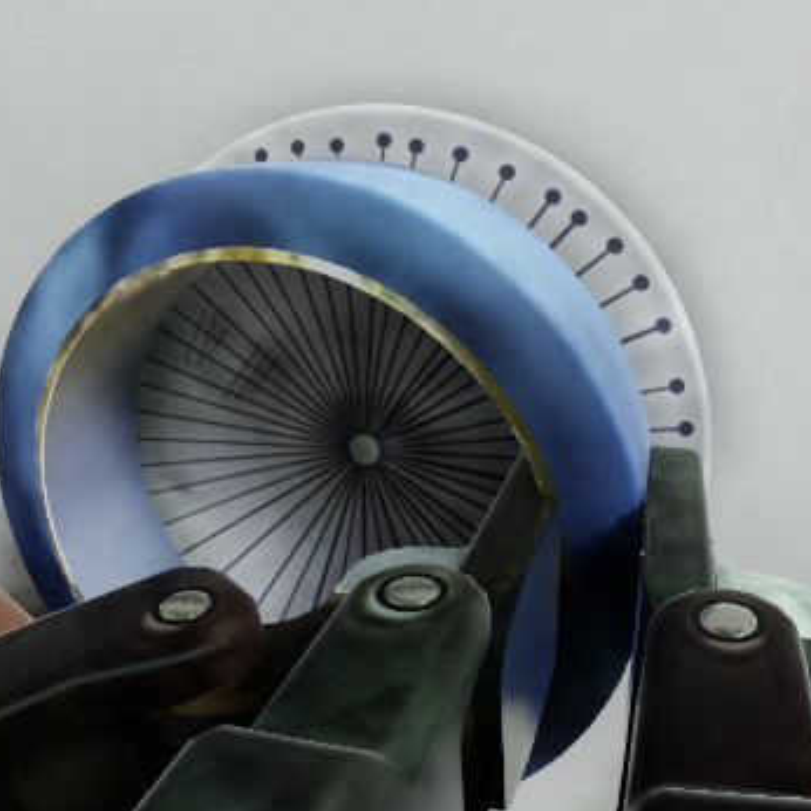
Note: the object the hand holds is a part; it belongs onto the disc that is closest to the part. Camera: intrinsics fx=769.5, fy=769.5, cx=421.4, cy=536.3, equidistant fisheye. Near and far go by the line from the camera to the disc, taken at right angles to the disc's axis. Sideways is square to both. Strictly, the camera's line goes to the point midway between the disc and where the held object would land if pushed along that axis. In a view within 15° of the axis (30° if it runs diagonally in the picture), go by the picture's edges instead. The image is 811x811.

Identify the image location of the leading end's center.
[333, 477]

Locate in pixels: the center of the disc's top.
[362, 450]

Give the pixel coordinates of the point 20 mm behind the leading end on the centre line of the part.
[275, 540]

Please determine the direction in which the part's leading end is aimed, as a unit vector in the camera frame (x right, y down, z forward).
[0.29, -0.48, 0.83]

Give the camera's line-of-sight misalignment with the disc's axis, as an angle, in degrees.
29°

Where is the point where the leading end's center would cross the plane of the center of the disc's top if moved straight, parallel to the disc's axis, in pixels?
[342, 469]

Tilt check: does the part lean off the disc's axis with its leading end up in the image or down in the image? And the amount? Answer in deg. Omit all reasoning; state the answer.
up, 3°

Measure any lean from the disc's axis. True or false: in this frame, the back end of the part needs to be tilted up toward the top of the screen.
True

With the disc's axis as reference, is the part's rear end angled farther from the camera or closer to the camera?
farther

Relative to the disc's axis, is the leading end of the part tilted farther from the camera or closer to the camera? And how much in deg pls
closer, 2°

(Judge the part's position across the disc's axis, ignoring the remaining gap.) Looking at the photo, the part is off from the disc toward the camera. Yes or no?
No

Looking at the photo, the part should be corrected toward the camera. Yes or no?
Yes
